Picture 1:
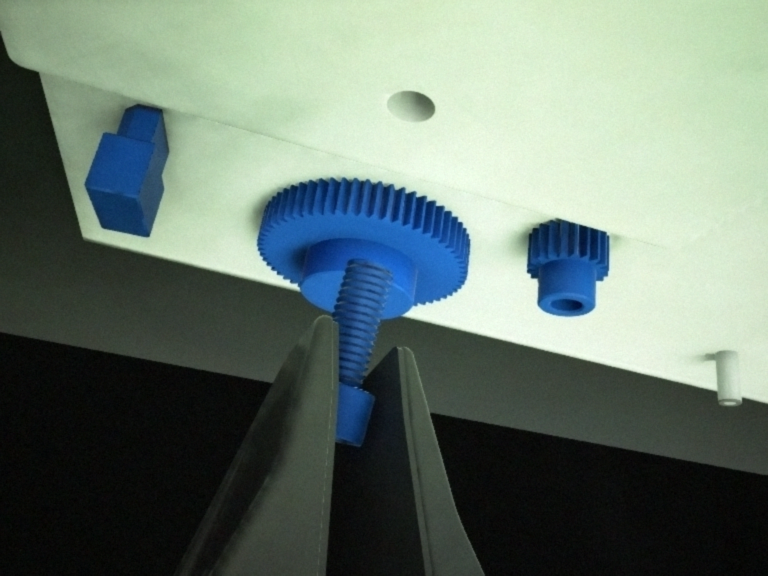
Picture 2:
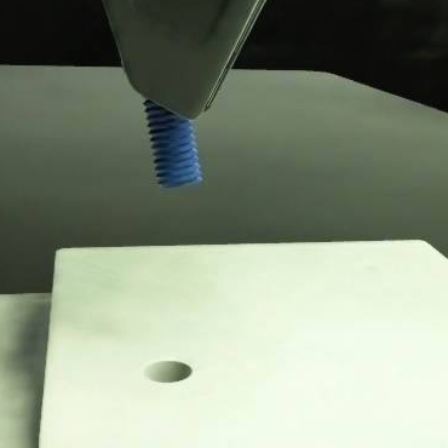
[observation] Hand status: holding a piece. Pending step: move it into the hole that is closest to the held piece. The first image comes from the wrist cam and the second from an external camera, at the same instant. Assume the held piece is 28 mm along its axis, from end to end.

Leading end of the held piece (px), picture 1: (371, 268)
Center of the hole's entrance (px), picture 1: (410, 107)
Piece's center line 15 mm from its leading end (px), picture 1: (345, 355)
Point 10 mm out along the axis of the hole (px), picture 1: (404, 151)
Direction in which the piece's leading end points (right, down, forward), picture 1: [0.26, -0.93, 0.27]
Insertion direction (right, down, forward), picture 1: [0.14, -0.90, 0.40]
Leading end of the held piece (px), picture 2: (179, 182)
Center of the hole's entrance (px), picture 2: (167, 370)
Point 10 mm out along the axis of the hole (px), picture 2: (167, 322)
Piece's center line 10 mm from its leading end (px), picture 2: (170, 127)
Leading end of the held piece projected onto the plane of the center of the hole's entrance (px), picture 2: (178, 362)
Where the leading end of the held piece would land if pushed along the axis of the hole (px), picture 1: (399, 95)
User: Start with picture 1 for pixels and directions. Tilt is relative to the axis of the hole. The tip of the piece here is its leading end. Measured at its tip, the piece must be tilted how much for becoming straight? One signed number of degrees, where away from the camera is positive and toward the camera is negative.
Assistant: +8°
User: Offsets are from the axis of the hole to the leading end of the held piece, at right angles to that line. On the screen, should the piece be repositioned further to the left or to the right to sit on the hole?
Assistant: It should be repositioned further to the right.
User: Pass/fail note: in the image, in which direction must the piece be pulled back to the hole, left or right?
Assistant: Right
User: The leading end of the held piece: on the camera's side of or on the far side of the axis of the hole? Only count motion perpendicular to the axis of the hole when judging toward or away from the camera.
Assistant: Camera's side
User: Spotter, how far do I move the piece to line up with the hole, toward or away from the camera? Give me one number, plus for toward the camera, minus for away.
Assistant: -3 mm
